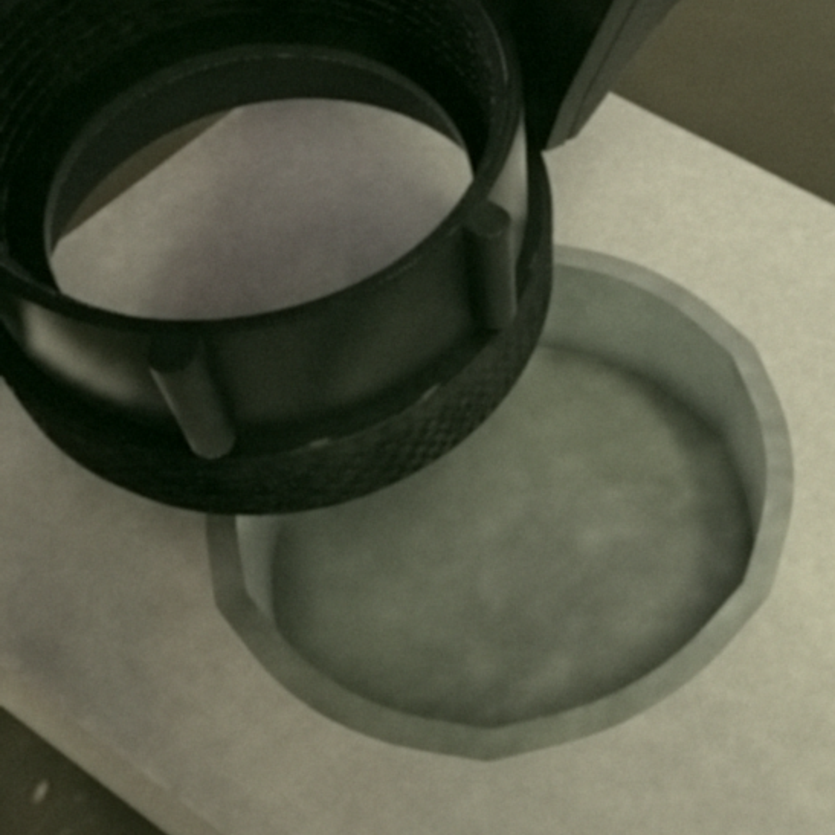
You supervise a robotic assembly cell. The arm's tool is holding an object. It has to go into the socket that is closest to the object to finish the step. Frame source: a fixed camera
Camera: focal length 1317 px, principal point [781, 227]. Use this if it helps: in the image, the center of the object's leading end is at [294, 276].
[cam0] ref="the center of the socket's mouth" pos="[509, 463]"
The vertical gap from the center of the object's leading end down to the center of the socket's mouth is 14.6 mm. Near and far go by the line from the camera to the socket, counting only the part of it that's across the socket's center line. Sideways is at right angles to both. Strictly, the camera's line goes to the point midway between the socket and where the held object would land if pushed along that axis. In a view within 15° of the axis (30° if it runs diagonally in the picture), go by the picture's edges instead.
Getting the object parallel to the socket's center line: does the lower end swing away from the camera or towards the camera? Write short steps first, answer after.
Lower end at [294, 276]
30 mm back along its center line: [241, 101]
If it were straight, that would be at [234, 75]
The difference has a component of 25.2 px towards the camera
At about 7.46 px/mm, that's 25.2 / 7.46 = 3.4 mm
Its back end leans asin(3.4 / 30) = 7° that way, so its lower end points away from the camera
So: towards
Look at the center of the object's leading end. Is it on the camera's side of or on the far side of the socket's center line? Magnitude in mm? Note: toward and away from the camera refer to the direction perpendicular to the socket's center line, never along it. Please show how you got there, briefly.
Lower end at [294, 276], socket at [509, 463]
Gap along the axis ≈ 14.6 mm
Pushed straight in, it lands at [317, 352]
Its miss has a component of 152.2 px away from the camera
Scale that way ≈ 7.25 px/mm
Offset = 152.2 / 7.25 = 21.0 mm
So: 21.0 mm to the far side
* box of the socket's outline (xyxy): [236, 258, 766, 729]
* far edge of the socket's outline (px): [457, 265]
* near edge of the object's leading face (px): [335, 510]
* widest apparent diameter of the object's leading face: 545 px
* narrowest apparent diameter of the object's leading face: 431 px
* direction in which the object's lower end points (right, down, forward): [-0.14, 0.56, 0.82]
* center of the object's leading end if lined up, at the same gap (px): [501, 392]
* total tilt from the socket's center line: 6°
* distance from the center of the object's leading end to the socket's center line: 27.7 mm
